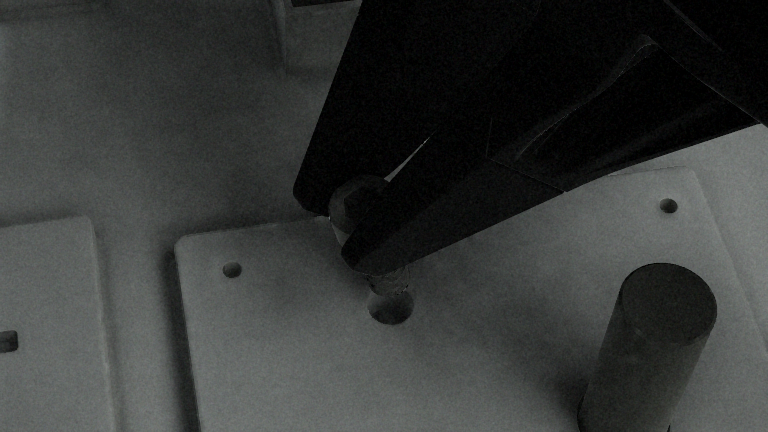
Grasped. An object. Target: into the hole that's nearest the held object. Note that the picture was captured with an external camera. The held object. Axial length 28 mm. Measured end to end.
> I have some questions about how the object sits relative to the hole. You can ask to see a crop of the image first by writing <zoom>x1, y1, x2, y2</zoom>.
<zoom>330, 240, 430, 340</zoom>
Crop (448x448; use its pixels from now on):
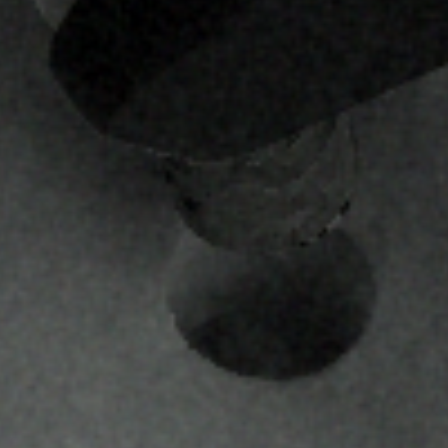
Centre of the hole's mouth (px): [269, 288]
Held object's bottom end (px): [267, 177]
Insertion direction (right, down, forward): [-0.04, 0.57, 0.82]
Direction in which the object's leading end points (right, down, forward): [0.17, 0.50, 0.85]
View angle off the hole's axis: 32 degrees
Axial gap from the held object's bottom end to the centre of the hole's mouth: 6 mm
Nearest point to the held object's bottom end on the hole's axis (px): [276, 212]
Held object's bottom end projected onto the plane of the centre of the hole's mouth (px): [261, 254]

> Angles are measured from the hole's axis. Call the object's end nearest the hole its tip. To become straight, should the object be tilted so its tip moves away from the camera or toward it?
It should be tilted so its tip moves toward the camera.

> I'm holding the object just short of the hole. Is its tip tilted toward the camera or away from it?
Away from the camera.

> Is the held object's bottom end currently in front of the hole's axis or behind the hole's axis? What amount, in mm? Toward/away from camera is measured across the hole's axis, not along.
2 mm behind

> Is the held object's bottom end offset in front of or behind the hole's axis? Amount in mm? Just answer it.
2 mm behind
